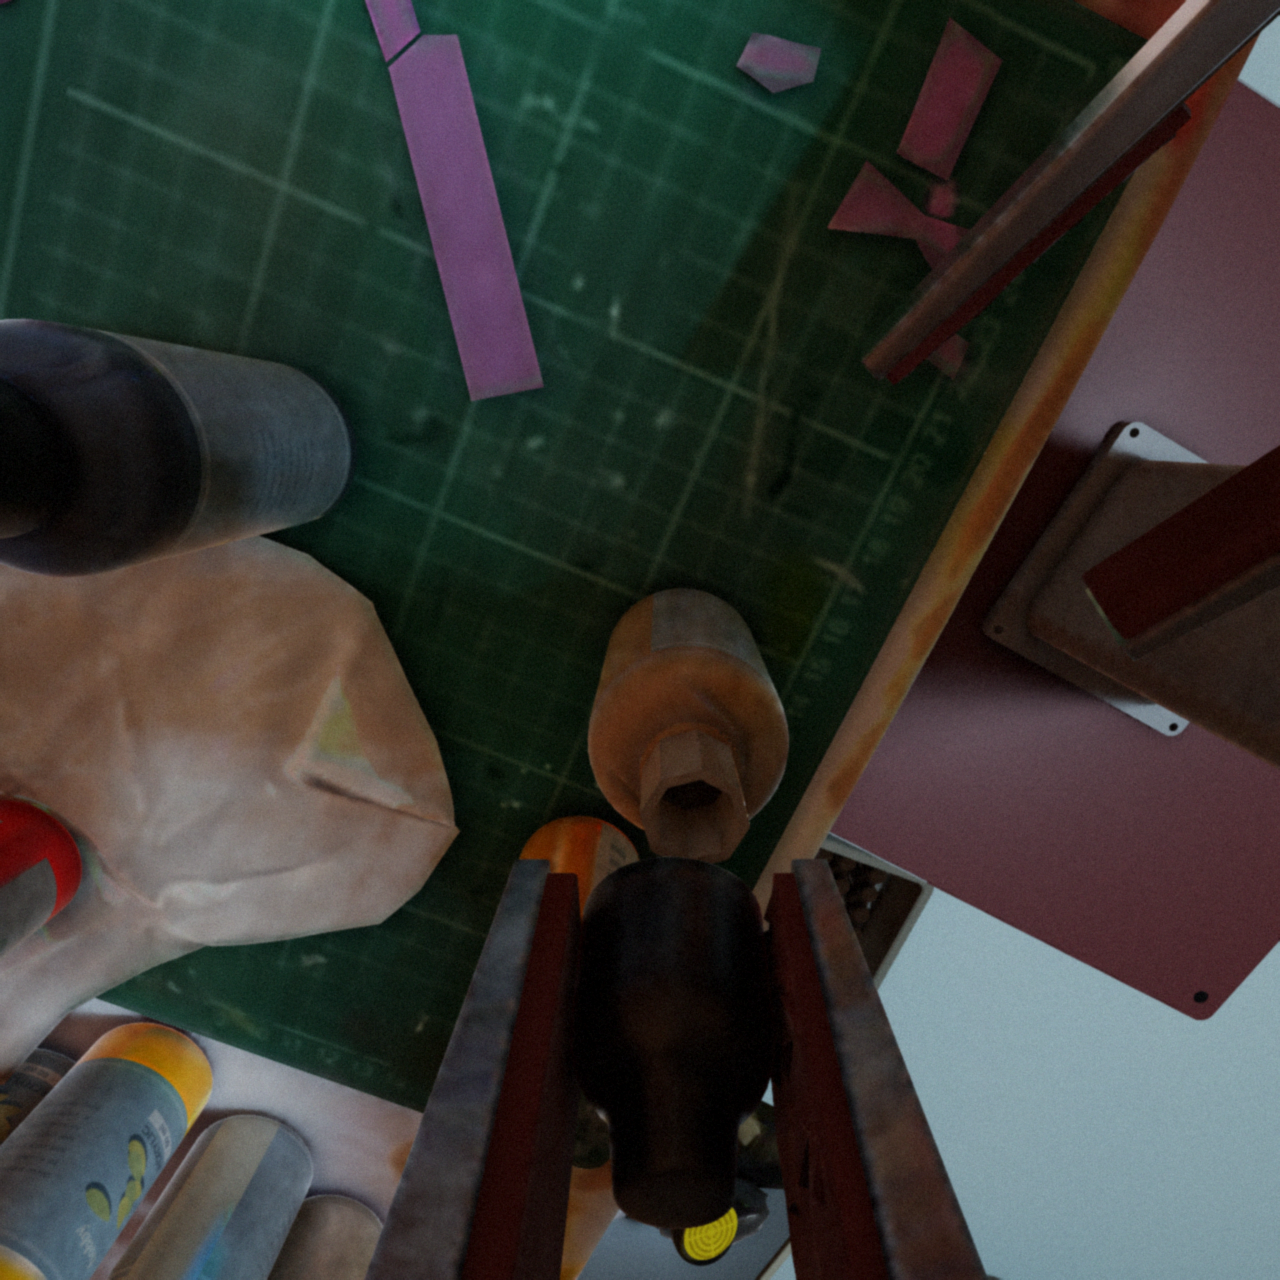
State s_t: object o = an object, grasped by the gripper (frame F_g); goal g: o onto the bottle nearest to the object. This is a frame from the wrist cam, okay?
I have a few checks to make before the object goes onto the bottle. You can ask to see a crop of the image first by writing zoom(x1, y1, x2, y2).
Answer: zoom(350, 540, 1090, 1280)
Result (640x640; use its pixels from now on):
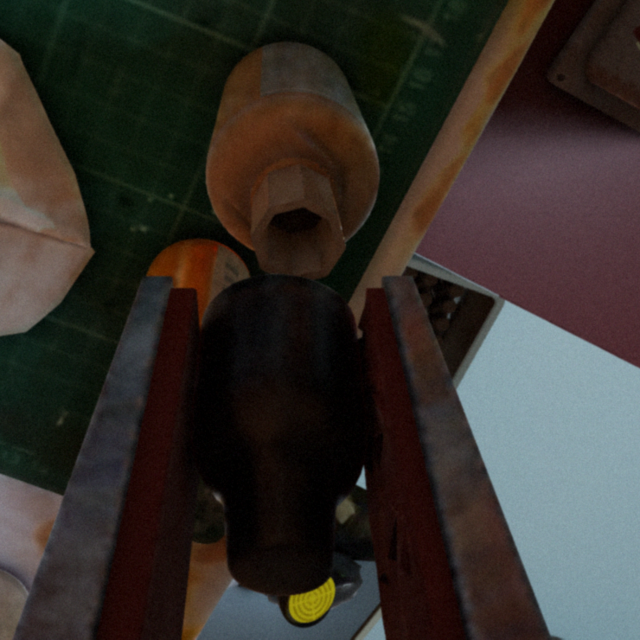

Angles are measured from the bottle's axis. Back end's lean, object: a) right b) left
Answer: b

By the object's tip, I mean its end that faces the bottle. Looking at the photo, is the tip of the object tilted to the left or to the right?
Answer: To the right.

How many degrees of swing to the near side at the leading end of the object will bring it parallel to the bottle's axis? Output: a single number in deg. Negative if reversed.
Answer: -15.0

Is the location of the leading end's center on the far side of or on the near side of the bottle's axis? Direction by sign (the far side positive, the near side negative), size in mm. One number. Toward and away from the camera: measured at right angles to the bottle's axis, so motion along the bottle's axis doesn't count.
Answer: 0.1

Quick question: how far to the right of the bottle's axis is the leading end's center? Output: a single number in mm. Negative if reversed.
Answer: -3.5

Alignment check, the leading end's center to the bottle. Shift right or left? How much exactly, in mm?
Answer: Right, 3.5 mm

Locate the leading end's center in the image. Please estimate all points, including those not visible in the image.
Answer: (278, 327)

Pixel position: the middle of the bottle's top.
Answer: (298, 242)

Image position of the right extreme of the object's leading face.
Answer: (356, 325)

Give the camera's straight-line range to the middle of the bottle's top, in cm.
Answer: 10.6 cm

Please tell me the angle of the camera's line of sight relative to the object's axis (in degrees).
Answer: 50.3 degrees

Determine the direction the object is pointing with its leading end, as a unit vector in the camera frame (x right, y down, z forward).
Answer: [0.03, -0.50, 0.86]

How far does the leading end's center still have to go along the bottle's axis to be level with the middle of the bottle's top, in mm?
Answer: 21.1 mm

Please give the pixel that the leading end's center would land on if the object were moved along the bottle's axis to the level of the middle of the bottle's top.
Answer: (276, 244)

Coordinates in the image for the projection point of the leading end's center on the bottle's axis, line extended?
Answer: (305, 324)
